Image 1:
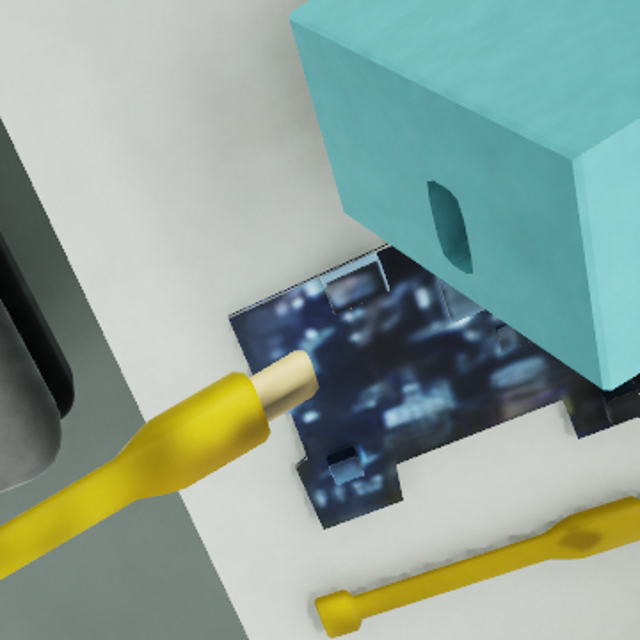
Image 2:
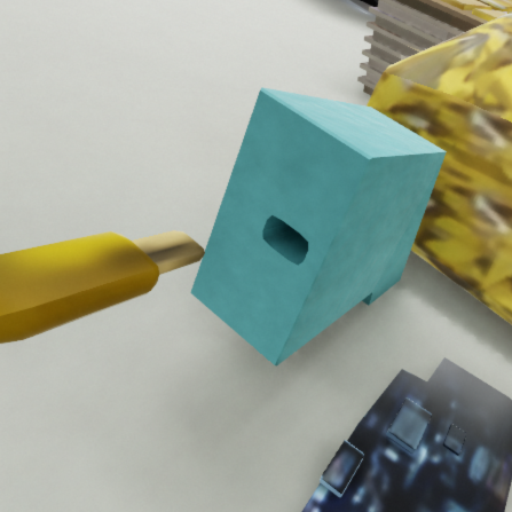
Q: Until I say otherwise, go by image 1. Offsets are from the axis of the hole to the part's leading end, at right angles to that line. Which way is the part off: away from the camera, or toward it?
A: toward

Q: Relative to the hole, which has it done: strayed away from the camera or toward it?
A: toward

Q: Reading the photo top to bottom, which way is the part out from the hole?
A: Toward the bottom

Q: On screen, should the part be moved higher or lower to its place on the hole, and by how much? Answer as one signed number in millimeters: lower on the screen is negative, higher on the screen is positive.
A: +5 mm

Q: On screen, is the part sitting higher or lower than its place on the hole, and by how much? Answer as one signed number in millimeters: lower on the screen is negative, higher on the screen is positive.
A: -5 mm
